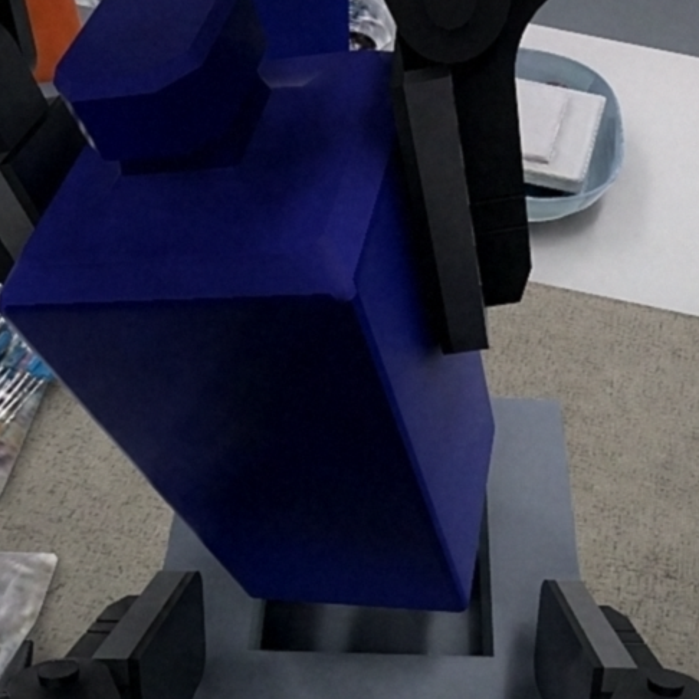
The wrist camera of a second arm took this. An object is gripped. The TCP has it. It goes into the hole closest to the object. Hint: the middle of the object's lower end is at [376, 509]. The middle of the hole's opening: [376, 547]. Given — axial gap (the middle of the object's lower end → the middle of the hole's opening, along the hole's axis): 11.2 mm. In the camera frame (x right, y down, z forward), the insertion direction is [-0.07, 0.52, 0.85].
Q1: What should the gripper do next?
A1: Swing the object's top 15° right, pivoting on its bottom. Turn it 9° counterclockwise, as seen from its top. Move the object 2 mm to the near side. Then push it straight in.
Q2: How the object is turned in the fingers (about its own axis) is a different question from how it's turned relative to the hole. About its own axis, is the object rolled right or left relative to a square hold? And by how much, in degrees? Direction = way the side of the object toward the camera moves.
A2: left, 11°
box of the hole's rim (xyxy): [245, 450, 495, 658]
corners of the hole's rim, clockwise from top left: [272, 450], [485, 459], [495, 658], [245, 651]
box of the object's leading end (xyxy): [248, 422, 496, 615]
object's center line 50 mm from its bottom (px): [294, 334]
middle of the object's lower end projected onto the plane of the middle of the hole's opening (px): [376, 537]
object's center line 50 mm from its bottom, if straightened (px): [381, 329]
